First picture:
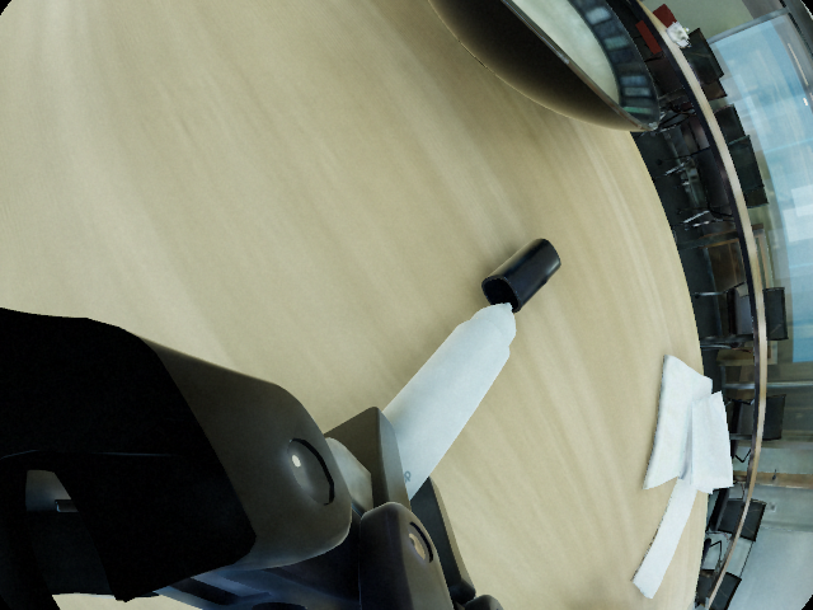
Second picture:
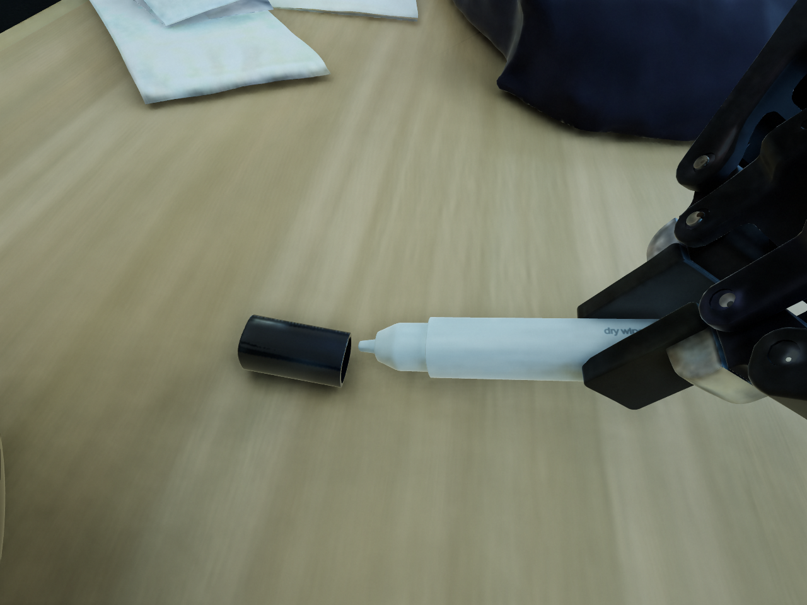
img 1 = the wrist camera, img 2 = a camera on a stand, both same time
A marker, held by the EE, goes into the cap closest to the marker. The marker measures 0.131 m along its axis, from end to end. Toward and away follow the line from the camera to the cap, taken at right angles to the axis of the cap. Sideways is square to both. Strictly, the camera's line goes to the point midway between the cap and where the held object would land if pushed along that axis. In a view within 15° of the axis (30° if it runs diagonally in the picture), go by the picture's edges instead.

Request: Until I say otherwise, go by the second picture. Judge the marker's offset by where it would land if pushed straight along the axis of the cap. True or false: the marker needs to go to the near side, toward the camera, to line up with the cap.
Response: False
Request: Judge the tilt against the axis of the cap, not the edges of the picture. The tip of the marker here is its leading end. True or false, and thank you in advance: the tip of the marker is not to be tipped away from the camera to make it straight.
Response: True
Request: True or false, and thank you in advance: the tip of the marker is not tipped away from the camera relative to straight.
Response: False
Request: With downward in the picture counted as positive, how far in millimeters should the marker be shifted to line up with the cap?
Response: +5.5 mm
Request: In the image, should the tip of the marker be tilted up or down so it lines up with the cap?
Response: up
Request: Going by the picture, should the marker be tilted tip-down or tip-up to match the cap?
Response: tip-up
